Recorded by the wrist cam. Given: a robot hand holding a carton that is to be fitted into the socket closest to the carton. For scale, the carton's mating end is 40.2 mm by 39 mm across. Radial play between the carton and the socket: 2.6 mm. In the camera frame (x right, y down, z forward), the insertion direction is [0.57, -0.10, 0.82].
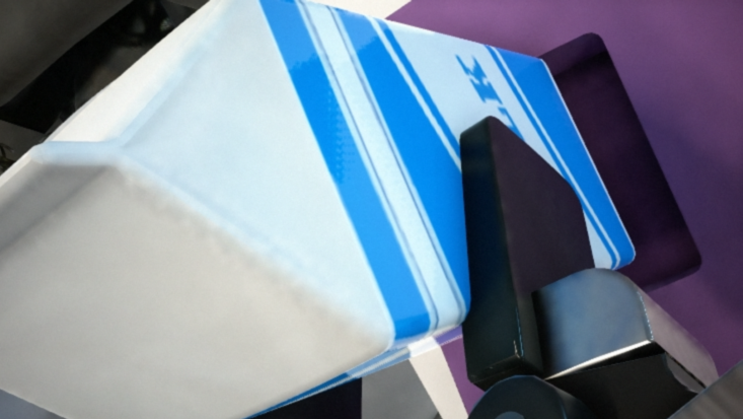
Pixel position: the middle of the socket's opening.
[535, 197]
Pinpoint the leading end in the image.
[500, 201]
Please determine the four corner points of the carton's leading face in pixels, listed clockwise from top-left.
[383, 155], [545, 56], [642, 257], [459, 334]
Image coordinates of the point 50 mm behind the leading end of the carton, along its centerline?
[340, 218]
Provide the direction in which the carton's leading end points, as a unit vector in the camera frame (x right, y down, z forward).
[0.57, -0.06, 0.82]
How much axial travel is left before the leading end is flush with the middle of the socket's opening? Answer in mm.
1.9 mm
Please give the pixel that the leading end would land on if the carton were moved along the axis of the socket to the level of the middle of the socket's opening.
[504, 200]
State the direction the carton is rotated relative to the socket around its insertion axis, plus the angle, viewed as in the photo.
counterclockwise, 2°
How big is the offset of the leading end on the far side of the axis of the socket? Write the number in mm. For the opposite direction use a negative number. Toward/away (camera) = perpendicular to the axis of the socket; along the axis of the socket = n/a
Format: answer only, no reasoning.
+6.0
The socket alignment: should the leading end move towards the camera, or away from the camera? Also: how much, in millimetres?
Towards, 6.0 mm
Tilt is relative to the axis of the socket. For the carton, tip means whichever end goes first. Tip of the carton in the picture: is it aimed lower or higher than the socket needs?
lower
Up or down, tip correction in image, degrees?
Up 2°
